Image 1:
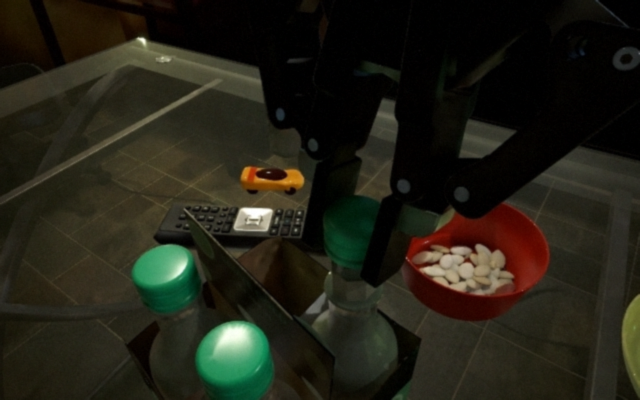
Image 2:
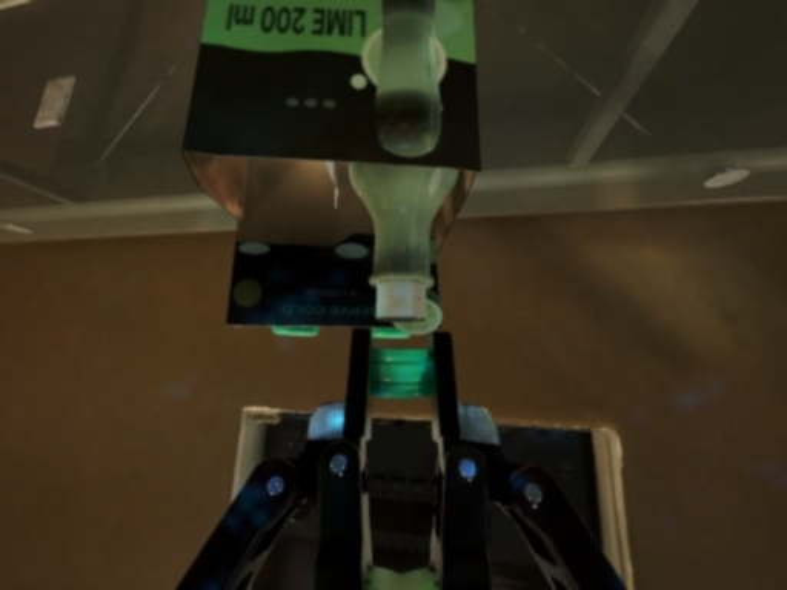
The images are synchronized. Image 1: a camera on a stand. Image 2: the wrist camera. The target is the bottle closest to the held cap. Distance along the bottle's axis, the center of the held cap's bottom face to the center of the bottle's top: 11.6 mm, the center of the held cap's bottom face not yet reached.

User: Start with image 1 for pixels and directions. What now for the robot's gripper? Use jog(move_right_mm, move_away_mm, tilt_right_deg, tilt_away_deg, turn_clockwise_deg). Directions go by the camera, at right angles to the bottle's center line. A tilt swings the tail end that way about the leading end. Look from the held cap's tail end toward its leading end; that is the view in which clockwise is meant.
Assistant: jog(-0.3, 0.2, 0, 1, 0)
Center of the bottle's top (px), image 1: (354,263)
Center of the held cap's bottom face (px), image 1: (355,244)
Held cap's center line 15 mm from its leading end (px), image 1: (356,218)
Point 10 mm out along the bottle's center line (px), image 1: (354,247)
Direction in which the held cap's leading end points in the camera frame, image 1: [0.03, 0.75, 0.66]
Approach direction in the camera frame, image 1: [0.03, 0.77, 0.64]
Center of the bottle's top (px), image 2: (400,319)
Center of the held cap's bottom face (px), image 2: (401,349)
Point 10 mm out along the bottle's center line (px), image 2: (400,344)
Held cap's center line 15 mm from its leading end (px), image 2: (400,389)
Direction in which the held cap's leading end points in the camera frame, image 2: [0.01, -0.98, 0.19]
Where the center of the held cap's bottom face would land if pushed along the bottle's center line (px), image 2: (401,319)
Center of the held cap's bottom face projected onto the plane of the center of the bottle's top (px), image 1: (355,263)

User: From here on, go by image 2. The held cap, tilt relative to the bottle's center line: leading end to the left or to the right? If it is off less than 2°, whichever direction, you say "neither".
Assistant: neither
